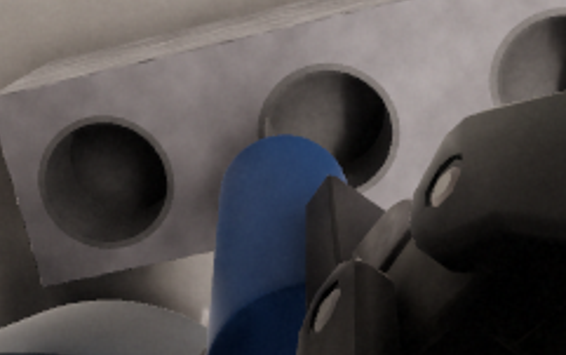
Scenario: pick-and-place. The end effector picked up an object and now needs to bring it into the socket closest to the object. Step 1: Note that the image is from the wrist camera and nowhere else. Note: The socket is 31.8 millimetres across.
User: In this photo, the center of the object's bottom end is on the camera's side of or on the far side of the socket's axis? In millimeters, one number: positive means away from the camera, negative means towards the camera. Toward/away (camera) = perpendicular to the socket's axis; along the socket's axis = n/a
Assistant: 10.8
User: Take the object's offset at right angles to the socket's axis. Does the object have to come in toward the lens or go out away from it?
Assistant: in
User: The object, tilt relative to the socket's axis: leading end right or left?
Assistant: Left
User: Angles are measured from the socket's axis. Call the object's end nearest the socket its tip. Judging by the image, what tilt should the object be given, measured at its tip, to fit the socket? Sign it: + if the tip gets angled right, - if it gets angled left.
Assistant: 6°
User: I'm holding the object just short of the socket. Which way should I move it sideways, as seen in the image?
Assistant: Right.
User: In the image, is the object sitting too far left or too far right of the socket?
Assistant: Left
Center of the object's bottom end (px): (283, 195)
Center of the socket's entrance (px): (328, 132)
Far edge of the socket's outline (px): (327, 194)
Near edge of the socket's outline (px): (329, 70)
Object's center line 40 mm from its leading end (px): (297, 297)
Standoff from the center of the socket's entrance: 12.9 mm
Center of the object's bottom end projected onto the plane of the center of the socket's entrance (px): (285, 173)
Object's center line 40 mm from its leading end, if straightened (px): (274, 297)
